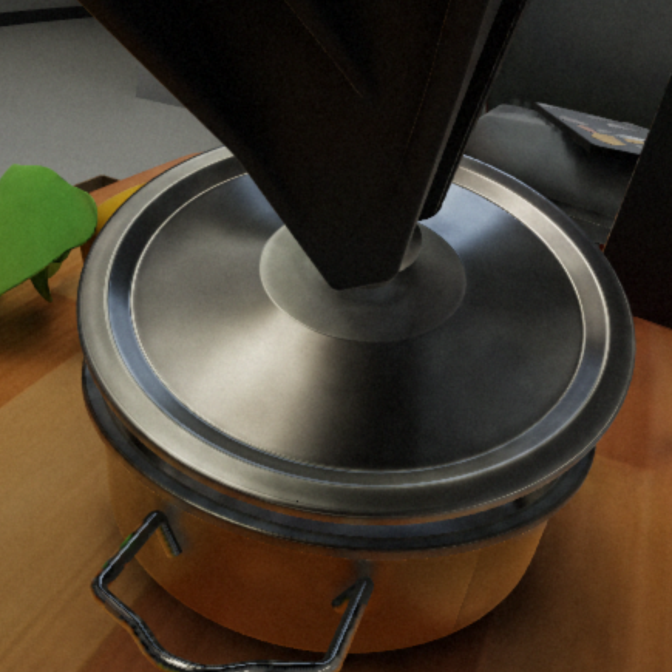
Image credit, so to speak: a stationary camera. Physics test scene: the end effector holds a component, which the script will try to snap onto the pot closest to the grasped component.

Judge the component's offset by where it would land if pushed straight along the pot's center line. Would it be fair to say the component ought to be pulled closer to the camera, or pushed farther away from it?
pushed
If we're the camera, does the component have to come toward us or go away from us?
away from us
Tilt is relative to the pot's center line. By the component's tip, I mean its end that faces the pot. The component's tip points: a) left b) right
b
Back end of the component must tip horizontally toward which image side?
Right
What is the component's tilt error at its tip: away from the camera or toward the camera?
The tip is off by 17° away from the camera.
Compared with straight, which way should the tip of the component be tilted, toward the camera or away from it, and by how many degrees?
Toward the camera, 17°
